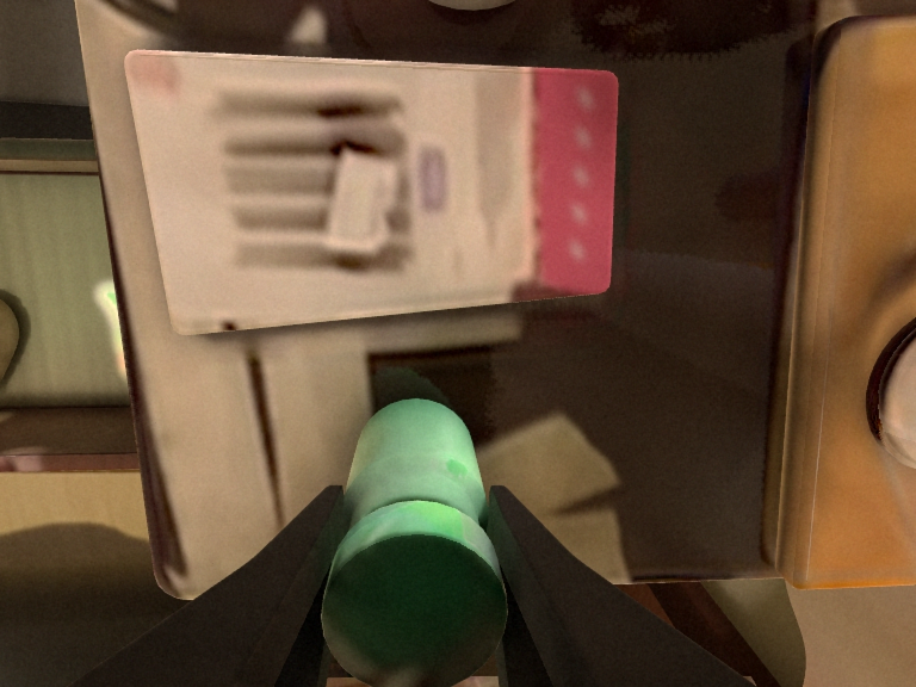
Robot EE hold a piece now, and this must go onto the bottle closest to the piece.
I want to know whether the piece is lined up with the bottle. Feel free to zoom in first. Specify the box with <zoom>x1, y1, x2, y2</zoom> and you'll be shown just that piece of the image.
<zoom>240, 387, 540, 687</zoom>
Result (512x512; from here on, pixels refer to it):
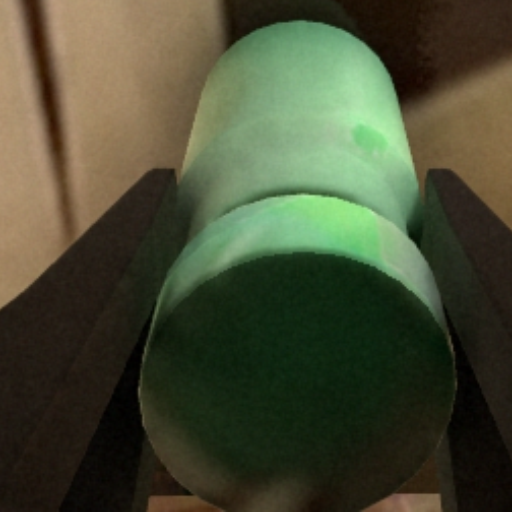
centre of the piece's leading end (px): (299,321)
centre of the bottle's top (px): (298,293)
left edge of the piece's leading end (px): (155,326)
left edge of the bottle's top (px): (177,296)
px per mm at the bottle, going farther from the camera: 8.5
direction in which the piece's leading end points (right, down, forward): [-0.07, -0.22, 0.97]
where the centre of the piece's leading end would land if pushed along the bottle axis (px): (299,310)
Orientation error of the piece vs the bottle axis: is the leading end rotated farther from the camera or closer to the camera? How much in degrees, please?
0°
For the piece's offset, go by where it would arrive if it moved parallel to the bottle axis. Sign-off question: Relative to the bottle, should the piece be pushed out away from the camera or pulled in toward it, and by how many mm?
In toward the camera, 2.1 mm
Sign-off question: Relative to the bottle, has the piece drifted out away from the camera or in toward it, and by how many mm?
Out away from the camera, 2.1 mm
